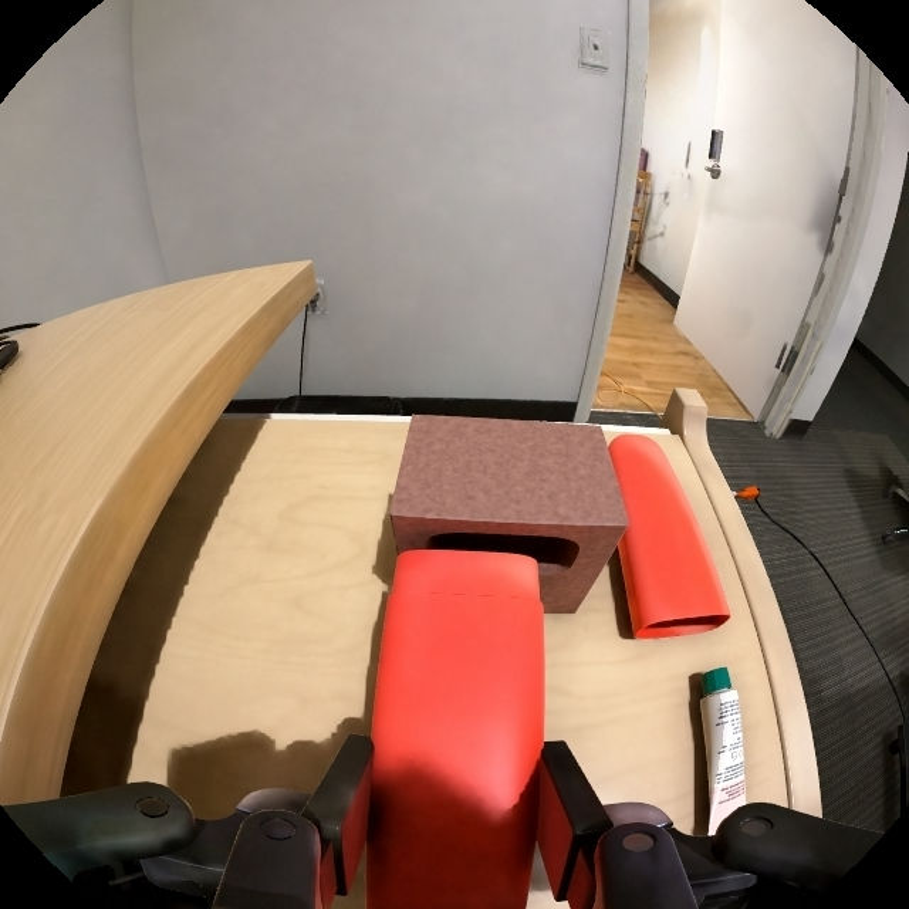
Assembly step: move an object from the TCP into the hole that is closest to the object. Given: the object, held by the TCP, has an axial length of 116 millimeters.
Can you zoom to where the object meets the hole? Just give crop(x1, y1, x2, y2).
crop(250, 369, 790, 909)
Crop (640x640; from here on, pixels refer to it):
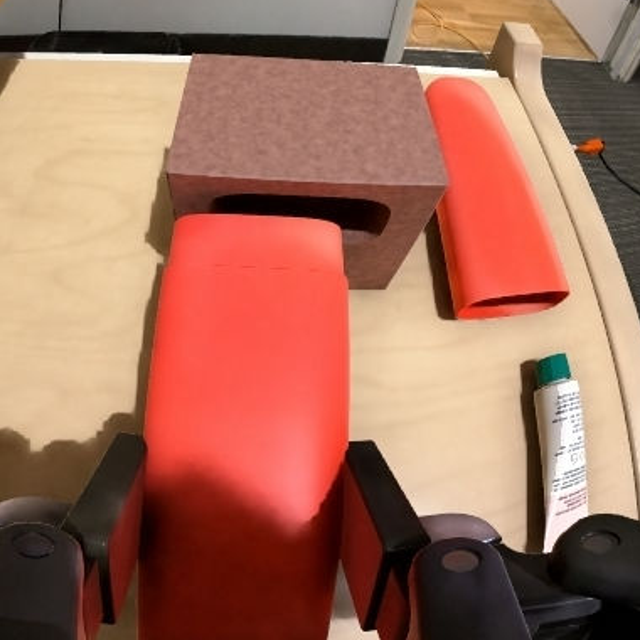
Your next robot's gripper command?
Tilt the object's rear end 2° towards the camera, pivoting on its leading end. Move the object 10.2 mm right. Then slide it straight in.
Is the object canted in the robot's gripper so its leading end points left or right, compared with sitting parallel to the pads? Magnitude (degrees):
0°
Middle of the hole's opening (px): (299, 221)
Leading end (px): (257, 233)
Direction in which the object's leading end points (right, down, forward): [0.06, -0.71, 0.70]
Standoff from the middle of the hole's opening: 3.9 mm
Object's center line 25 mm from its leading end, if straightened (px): (251, 328)
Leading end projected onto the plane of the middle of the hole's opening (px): (258, 219)
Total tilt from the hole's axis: 2°
